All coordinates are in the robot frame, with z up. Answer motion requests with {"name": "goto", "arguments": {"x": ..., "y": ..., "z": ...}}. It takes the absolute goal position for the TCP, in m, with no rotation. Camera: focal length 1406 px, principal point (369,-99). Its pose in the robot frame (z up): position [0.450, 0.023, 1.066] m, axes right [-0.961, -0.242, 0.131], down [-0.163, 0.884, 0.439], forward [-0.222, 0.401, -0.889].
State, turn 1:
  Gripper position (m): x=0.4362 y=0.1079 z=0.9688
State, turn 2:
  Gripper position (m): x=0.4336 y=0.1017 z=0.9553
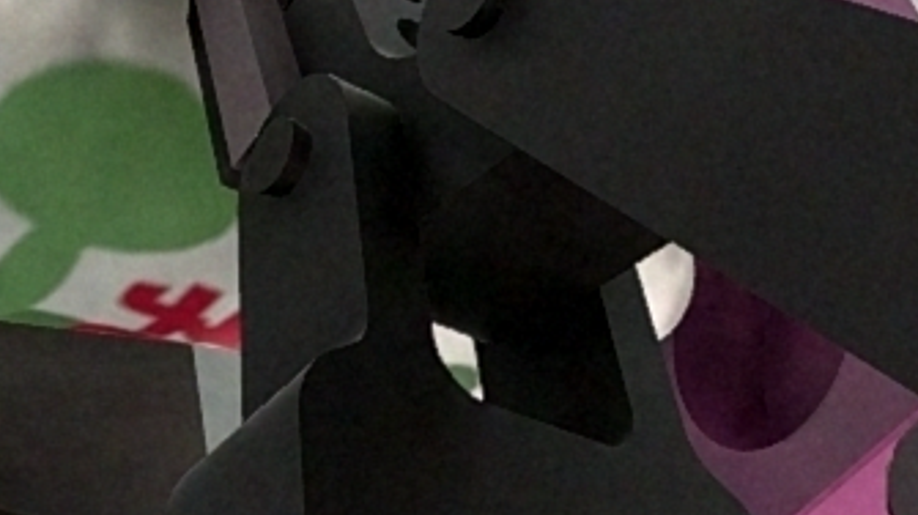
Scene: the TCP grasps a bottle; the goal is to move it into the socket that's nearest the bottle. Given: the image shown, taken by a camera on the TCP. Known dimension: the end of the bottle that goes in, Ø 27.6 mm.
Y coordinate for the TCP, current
0.1017 m
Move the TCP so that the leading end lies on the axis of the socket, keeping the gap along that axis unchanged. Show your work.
Now at x=0.4336 y=0.1017 z=0.9553
Move by x=-0.0019 y=-0.0074 z=0.0109
x: 0.4336 - 0.0019 = 0.4317
y: 0.1017 - 0.0074 = 0.0943
z: 0.9553 + 0.0109 = 0.9662
=> {"name": "goto", "arguments": {"x": 0.4317, "y": 0.0943, "z": 0.9662}}
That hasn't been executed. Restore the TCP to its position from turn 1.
{"name": "goto", "arguments": {"x": 0.4362, "y": 0.1079, "z": 0.9688}}
